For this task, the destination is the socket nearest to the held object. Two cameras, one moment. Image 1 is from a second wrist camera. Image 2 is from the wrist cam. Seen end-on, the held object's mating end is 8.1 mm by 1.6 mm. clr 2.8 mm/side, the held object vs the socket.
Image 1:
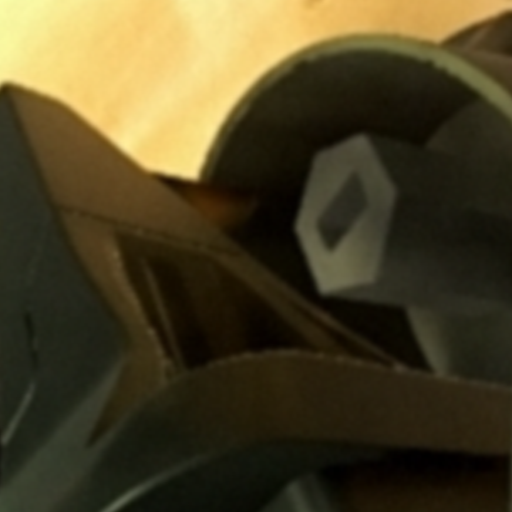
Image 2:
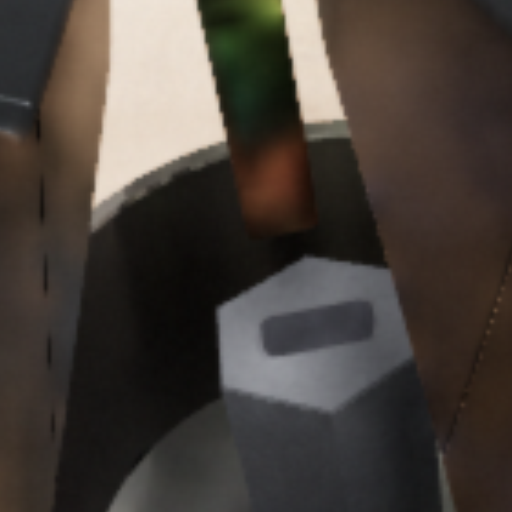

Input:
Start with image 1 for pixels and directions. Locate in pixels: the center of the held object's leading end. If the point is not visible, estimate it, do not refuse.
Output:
(250, 214)
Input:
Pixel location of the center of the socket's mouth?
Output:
(342, 212)
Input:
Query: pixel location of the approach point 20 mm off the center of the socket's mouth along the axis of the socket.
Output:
(242, 192)
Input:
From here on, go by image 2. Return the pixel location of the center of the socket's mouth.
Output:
(318, 328)
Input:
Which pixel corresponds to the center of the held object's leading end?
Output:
(284, 233)
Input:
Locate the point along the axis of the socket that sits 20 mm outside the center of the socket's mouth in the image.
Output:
(294, 204)
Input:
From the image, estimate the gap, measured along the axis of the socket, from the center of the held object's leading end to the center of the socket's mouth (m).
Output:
0.0183
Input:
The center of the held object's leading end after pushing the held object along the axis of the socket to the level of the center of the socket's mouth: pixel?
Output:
(306, 345)
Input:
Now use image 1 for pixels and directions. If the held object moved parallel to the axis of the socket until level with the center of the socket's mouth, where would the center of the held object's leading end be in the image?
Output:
(342, 231)
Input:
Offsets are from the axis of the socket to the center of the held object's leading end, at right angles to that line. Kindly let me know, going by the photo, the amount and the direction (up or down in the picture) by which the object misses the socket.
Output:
Down, 3.0 mm
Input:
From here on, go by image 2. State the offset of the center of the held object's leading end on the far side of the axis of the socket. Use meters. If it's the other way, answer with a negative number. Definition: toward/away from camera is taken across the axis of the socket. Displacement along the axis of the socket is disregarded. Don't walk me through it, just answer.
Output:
-0.0026
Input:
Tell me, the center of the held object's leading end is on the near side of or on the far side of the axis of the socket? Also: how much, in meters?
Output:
0.0026 m to the near side
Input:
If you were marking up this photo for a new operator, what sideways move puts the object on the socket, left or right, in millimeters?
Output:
Right, 1.8 mm
